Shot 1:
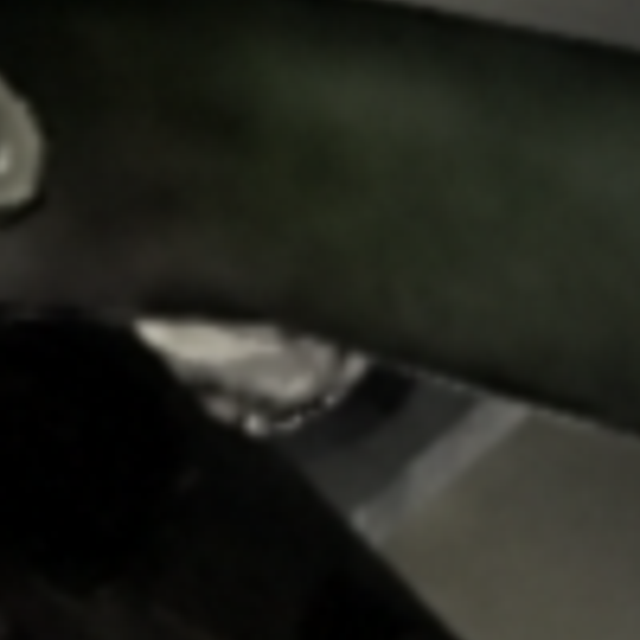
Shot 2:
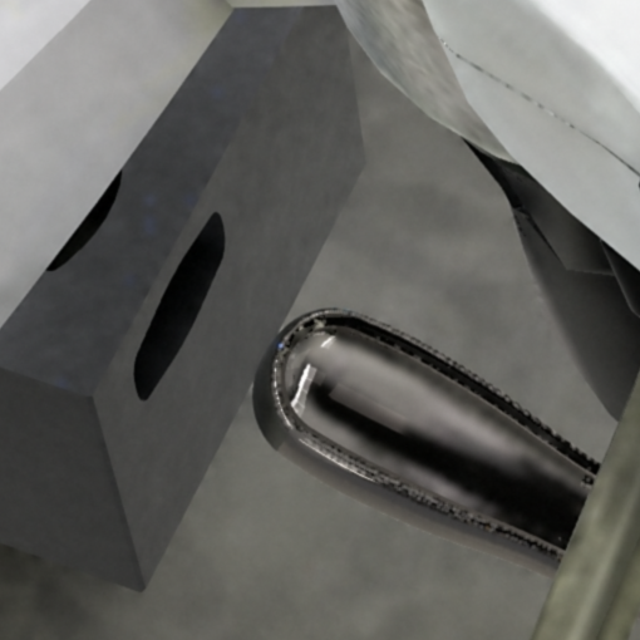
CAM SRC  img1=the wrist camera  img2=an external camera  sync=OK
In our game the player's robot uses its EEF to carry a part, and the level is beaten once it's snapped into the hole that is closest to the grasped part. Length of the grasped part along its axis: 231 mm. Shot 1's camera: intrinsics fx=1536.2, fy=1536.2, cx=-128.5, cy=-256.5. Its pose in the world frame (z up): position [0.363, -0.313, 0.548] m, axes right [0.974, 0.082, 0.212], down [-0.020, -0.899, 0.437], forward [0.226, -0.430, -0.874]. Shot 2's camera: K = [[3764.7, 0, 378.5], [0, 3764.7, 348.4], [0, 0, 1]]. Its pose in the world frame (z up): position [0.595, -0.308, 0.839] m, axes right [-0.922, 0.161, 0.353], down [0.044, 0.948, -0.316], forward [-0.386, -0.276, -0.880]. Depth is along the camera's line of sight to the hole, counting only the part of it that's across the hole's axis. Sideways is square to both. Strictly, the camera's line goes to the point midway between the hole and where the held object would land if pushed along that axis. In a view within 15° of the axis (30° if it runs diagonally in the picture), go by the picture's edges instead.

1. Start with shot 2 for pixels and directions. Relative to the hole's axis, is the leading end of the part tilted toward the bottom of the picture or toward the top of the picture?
up
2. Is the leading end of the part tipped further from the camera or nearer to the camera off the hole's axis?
nearer
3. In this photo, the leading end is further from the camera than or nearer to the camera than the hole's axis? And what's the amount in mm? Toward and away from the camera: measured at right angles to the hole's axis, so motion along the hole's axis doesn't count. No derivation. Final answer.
nearer, 1.9 mm
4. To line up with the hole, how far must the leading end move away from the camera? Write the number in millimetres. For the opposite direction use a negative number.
+1.9
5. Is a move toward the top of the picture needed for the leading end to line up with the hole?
yes
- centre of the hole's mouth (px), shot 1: (340, 367)
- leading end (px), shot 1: (325, 365)
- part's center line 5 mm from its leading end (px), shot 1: (295, 352)
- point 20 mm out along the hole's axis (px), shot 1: (273, 385)
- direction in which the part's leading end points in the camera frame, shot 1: [0.73, 0.46, 0.51]
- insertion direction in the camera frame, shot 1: [0.56, 0.24, 0.79]
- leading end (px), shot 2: (264, 353)
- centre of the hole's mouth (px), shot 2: (180, 306)
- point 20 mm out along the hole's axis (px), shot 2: (336, 357)
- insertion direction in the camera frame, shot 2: [-0.91, -0.30, 0.27]
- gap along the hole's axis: 12.2 mm
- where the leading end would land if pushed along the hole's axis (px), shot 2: (169, 322)
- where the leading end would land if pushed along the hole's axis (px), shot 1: (363, 355)
